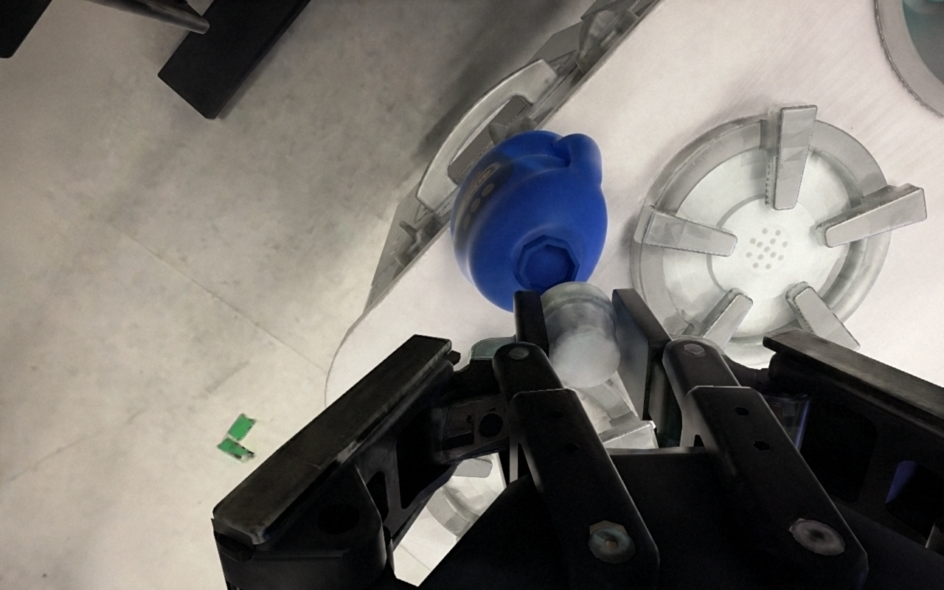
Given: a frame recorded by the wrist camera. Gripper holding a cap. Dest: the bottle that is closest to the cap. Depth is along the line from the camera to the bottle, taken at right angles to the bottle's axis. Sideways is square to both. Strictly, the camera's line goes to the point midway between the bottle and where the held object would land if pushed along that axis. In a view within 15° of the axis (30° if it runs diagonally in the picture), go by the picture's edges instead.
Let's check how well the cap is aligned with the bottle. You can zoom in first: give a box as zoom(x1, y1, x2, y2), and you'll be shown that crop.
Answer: zoom(460, 180, 650, 370)
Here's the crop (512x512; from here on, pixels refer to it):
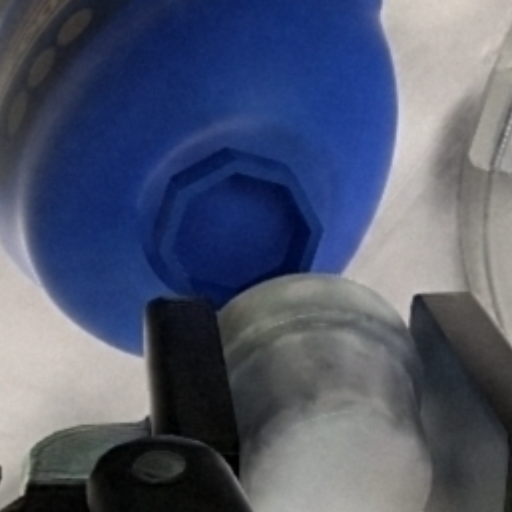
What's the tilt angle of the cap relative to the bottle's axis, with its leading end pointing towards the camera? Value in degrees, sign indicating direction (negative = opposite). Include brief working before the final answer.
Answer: If it were straight, the cap would be seen about 25° from end-on
It's seen about 31° from end-on
Its tail end leans 31 - 25 = 6° farther from the camera, so its leading end points closer to the camera
So: 6
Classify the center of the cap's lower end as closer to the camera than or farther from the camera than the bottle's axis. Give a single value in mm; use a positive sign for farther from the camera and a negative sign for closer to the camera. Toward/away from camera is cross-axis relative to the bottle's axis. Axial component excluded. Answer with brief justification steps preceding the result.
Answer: Leading end at (302, 367), bottle at (241, 241)
Gap along the axis ≈ 14.4 mm
Pushed straight on, it lands at (276, 323)
Its miss has a component of 88.2 px farther from the camera
Scale that way ≈ 7.75 px/mm
Offset = 88.2 / 7.75 = 11.4 mm
So: 11.4
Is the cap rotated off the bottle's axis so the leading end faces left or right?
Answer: Right
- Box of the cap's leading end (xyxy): [192, 270, 413, 458]
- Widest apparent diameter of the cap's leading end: 223 px
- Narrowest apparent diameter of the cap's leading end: 186 px
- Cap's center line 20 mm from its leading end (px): (332, 466)
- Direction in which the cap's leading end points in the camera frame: [0.00, -0.47, 0.88]
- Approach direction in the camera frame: [-0.06, -0.34, 0.94]
